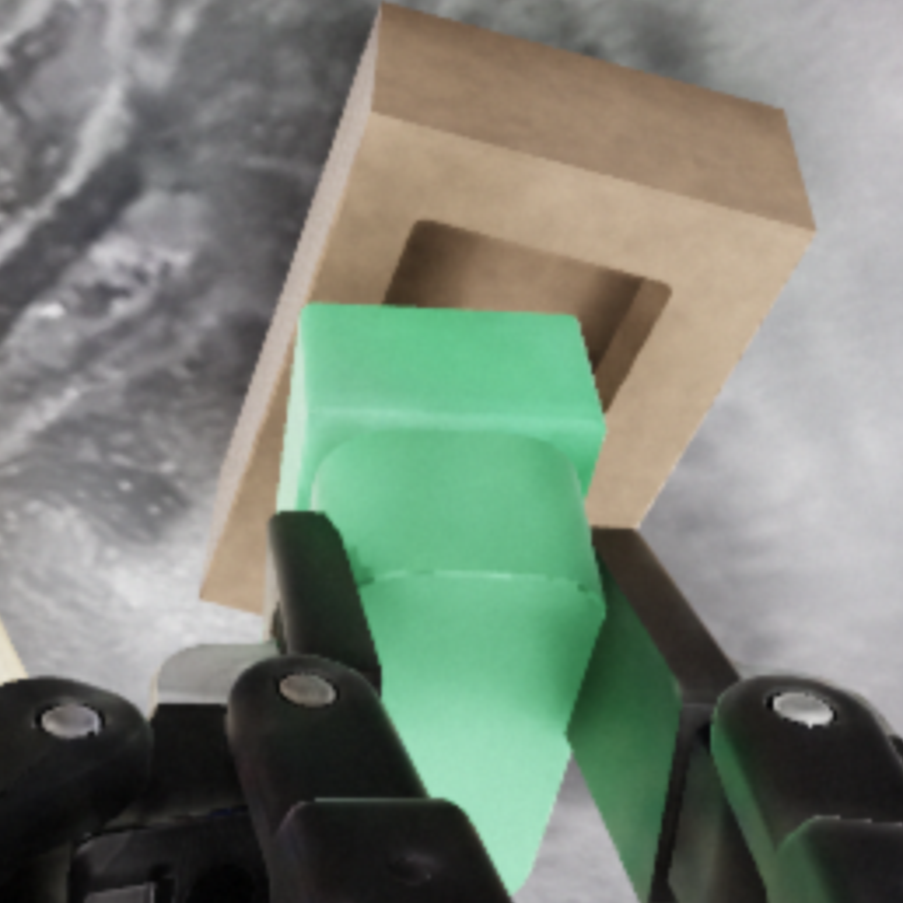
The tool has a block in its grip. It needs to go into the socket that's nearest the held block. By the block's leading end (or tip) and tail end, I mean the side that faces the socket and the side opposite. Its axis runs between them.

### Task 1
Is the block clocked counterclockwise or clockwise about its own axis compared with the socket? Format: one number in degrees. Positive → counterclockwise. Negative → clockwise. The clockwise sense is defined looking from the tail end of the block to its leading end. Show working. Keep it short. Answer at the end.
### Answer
Across its leading end, its midline runs from (277, 496) to (528, 508)
Matched to the socket, that would run from (281, 481) to (522, 523)
So it's rolled about 10° counterclockwise
So: 10

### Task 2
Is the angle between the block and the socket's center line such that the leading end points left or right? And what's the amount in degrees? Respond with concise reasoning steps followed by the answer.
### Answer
Leading end at (403, 502)
30 mm back along its center line: (426, 698)
If it were straight, that would be at (393, 693)
The difference has a component of 33.3 px right
At about 9.13 px/mm, that's 33.3 / 9.13 = 3.6 mm
Its tail end leans asin(3.6 / 30) = 7° that way, so its leading end points left
So: left, 7 degrees

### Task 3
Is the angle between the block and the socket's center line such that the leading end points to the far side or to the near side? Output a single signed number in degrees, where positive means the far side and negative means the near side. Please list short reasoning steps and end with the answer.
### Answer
Leading end at (403, 502)
30 mm back along its center line: (426, 698)
If it were straight, that would be at (393, 693)
The difference has a component of 4.1 px to the far side
At about 5.74 px/mm, that's 4.1 / 5.74 = 0.7 mm
Its tail end leans asin(0.7 / 30) = 1° that way, so its leading end points to the near side
So: -1

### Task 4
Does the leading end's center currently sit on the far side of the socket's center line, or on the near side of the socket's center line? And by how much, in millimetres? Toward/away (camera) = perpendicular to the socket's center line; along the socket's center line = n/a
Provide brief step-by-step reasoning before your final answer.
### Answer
Leading end at (403, 502), socket at (458, 436)
Gap along the axis ≈ 15.5 mm
Pushed straight in, it lands at (407, 420)
Its miss has a component of 14.4 px to the near side
Scale that way ≈ 5.59 px/mm
Offset = 14.4 / 5.59 = 2.6 mm
So: near side, 2.6 mm

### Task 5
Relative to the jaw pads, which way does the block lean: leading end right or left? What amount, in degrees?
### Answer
0 degrees

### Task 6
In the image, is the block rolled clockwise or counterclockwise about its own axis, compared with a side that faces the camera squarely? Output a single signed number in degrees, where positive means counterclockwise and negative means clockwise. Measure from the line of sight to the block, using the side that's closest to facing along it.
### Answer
-12

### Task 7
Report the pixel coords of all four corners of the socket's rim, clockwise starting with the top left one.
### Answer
(416, 216), (676, 285), (493, 617), (279, 561)

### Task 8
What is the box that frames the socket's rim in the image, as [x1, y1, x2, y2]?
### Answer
[279, 216, 676, 617]

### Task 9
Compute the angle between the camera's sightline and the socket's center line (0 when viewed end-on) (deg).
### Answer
42 degrees

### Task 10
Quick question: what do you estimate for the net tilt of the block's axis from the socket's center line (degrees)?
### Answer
7 degrees
